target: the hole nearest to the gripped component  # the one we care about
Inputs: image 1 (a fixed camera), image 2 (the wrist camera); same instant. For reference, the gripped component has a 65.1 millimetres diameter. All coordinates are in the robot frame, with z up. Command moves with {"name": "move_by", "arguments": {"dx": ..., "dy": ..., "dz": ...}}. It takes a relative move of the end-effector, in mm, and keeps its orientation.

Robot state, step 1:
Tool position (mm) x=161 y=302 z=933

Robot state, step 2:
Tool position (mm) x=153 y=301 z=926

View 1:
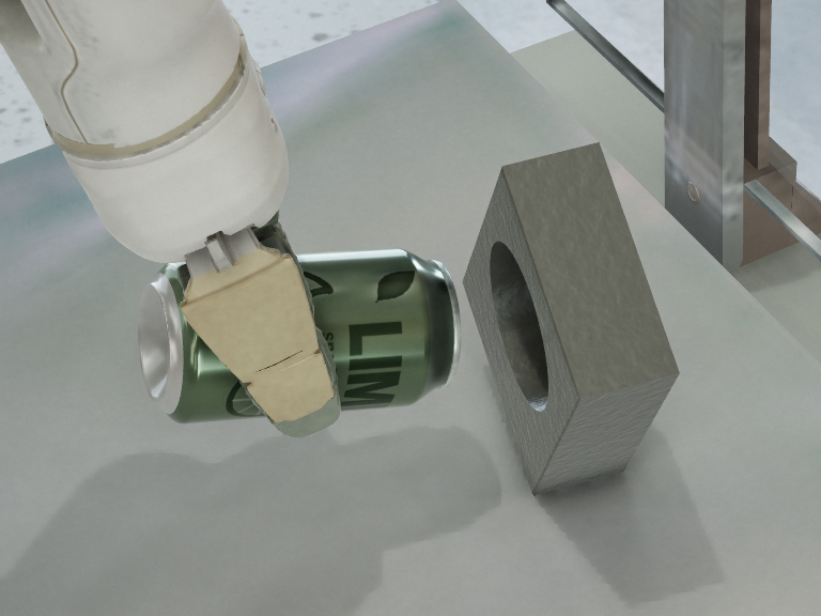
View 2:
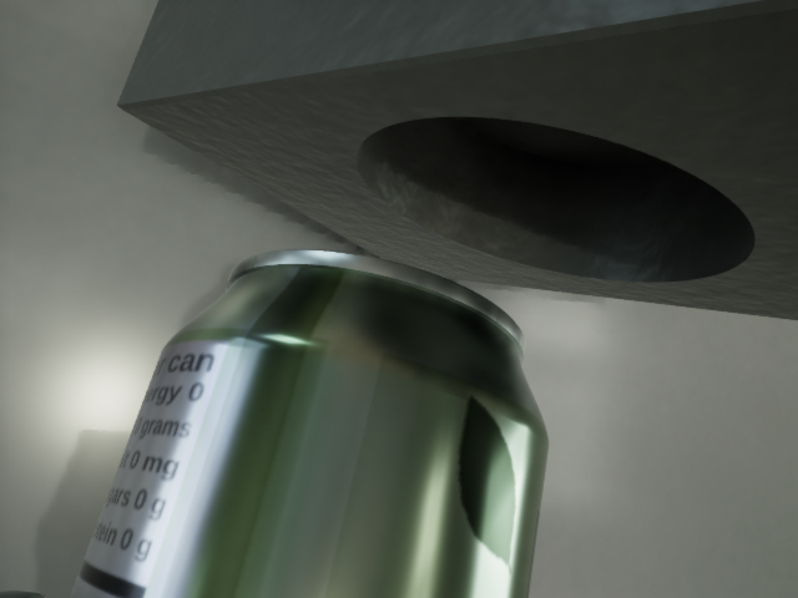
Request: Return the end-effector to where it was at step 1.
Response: {"name": "move_by", "arguments": {"dx": 8, "dy": 1, "dz": 7}}
